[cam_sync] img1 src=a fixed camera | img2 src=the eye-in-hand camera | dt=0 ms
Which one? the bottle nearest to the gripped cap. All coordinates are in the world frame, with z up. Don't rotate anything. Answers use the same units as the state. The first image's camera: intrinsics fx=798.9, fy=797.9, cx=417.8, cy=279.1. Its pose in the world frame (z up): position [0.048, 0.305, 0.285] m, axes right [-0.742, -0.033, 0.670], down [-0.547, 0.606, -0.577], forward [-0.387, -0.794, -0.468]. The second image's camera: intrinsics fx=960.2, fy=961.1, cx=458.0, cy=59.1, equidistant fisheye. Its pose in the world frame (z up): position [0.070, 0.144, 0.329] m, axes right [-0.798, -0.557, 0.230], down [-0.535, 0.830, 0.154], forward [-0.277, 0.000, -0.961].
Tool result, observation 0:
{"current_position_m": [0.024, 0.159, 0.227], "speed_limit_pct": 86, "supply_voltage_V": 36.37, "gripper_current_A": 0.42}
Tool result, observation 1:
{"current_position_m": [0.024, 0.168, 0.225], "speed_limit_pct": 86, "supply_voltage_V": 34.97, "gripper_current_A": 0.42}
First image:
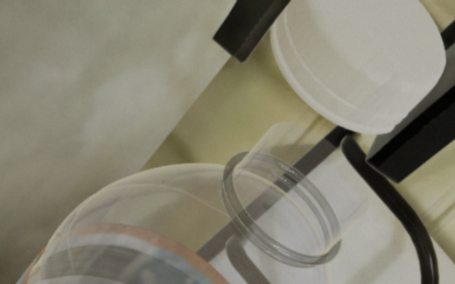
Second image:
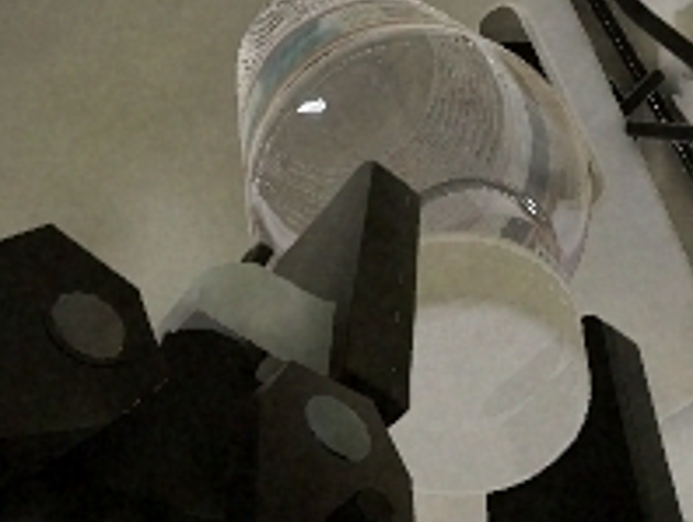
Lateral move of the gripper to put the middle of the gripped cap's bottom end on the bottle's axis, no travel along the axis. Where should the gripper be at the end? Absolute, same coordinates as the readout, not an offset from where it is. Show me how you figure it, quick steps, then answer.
Now at [0.024, 0.168, 0.225]
Move by [-0.010, -0.001, 0.000]
x: 0.024 - 0.010 = 0.014
y: 0.168 - 0.001 = 0.167
z: 0.225 + 0.000 = 0.225
Answer: [0.014, 0.167, 0.225]
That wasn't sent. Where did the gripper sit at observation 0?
[0.024, 0.159, 0.227]
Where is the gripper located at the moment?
[0.024, 0.168, 0.225]
